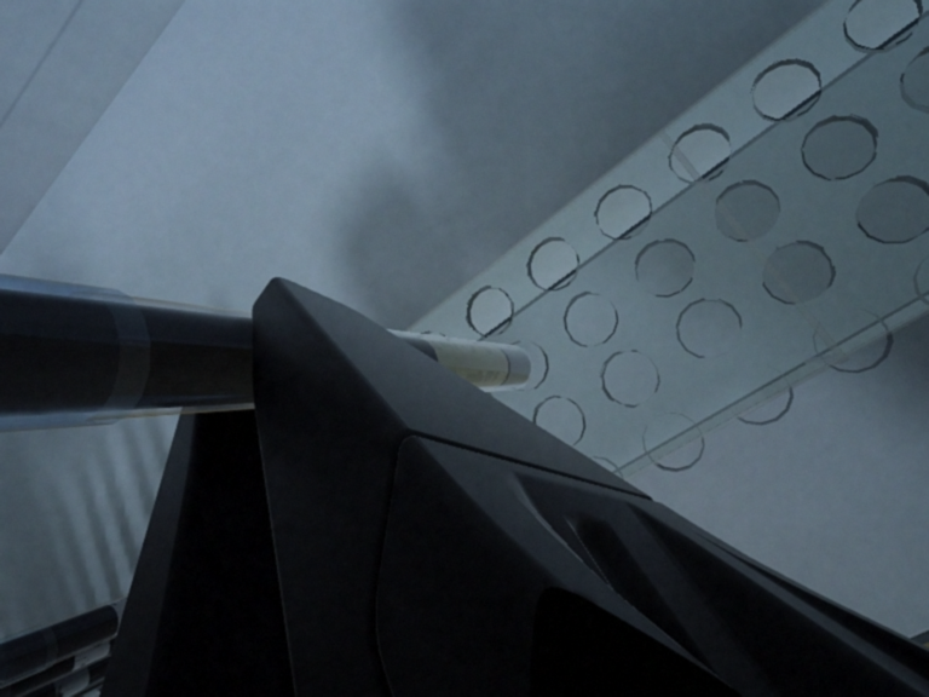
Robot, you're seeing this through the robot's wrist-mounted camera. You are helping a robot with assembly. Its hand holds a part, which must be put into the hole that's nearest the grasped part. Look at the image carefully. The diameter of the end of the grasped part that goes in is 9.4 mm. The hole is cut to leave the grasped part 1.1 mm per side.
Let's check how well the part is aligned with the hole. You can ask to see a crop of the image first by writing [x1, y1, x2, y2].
[450, 260, 600, 410]
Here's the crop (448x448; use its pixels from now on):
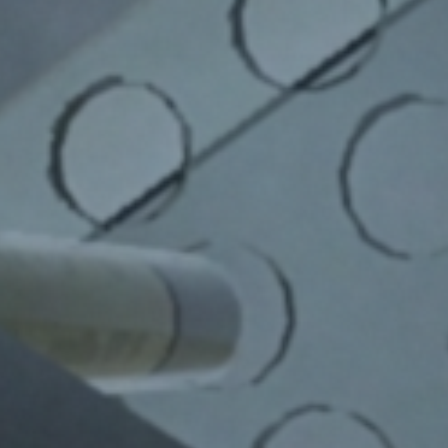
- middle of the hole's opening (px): [215, 315]
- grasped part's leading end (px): [186, 321]
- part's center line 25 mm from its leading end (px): [33, 316]
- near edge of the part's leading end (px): [250, 321]
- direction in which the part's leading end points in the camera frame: [0.44, 0.04, 0.90]
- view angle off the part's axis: 21°
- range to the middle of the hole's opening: 13.1 cm
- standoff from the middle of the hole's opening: 10.6 mm
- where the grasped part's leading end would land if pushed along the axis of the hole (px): [235, 321]
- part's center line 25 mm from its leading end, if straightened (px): [33, 320]
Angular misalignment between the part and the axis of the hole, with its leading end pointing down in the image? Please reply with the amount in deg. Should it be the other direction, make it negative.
1
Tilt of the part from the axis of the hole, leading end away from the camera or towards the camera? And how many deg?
0°
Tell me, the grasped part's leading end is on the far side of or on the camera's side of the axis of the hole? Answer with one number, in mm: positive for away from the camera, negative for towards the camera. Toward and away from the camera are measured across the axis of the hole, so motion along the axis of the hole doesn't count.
-1.6
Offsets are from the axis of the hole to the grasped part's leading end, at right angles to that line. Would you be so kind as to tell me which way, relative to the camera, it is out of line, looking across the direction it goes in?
Toward the camera
